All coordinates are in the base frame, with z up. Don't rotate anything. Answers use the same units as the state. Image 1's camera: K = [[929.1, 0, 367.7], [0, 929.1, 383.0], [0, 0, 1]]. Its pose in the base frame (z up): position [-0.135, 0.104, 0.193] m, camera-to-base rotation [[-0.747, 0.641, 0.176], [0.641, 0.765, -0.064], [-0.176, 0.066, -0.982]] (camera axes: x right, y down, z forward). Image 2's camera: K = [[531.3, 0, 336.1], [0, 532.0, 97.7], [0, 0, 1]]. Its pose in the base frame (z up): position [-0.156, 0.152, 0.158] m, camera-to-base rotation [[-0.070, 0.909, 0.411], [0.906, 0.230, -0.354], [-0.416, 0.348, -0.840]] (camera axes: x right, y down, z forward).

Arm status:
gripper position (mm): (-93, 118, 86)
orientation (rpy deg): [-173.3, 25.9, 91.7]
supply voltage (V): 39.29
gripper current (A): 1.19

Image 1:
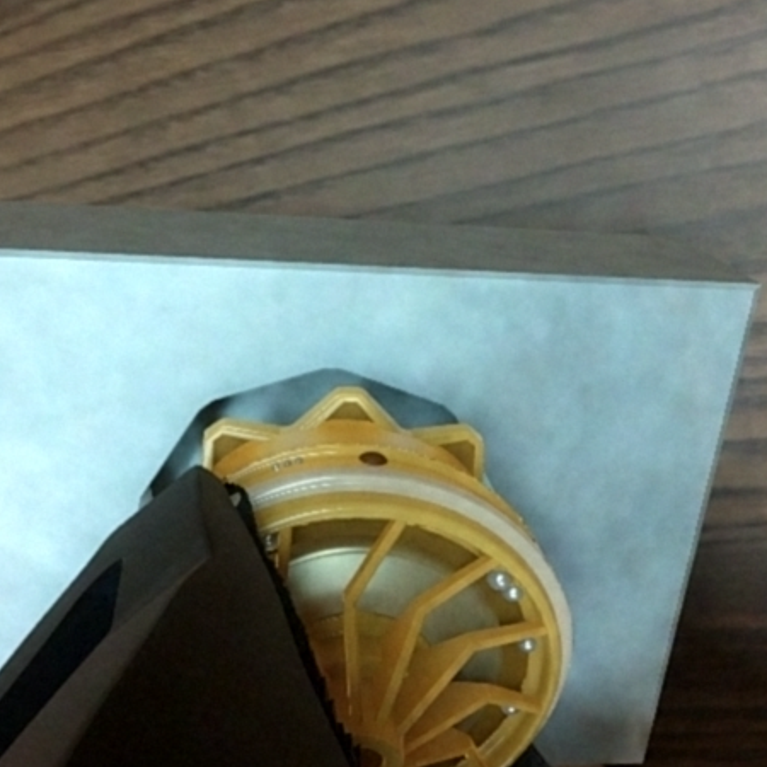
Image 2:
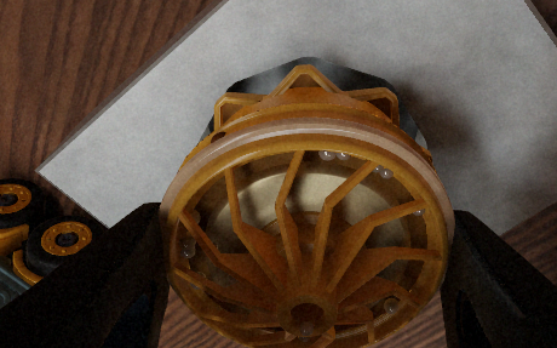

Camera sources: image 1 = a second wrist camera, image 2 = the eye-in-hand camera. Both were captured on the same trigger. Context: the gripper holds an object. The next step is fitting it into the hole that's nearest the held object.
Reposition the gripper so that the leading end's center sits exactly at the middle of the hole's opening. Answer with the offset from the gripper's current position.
(2, -3, -7)
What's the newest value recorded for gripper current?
1.19 A
